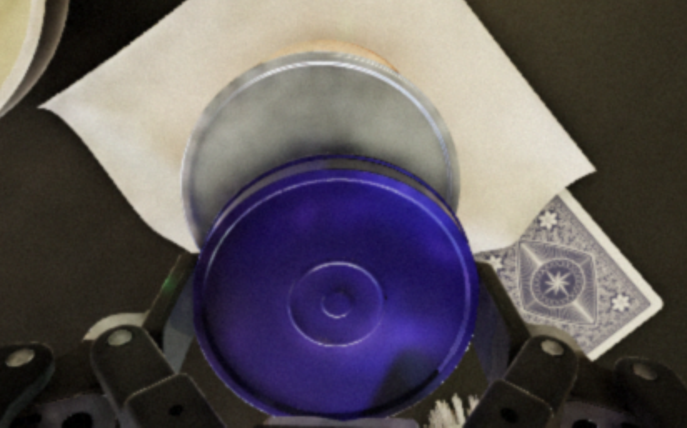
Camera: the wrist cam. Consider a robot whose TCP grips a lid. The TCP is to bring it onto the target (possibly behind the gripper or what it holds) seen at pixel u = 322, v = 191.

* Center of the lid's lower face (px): (336, 283)
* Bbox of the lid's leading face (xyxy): [197, 152, 472, 400]
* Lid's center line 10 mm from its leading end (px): (337, 302)
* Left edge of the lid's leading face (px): (197, 284)
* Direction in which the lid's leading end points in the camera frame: [-0.04, -0.20, 0.98]
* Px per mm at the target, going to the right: 3.2
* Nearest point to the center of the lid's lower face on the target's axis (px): (322, 192)
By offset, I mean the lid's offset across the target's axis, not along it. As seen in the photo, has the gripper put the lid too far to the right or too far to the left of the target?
It has put it too far to the right.
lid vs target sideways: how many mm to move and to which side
4.8 mm, left
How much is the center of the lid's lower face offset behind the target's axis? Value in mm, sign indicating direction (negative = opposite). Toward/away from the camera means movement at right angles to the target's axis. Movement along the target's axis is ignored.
30.7
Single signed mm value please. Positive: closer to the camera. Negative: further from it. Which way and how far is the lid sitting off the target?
-30.7
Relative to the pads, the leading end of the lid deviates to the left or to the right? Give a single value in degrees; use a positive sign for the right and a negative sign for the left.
0
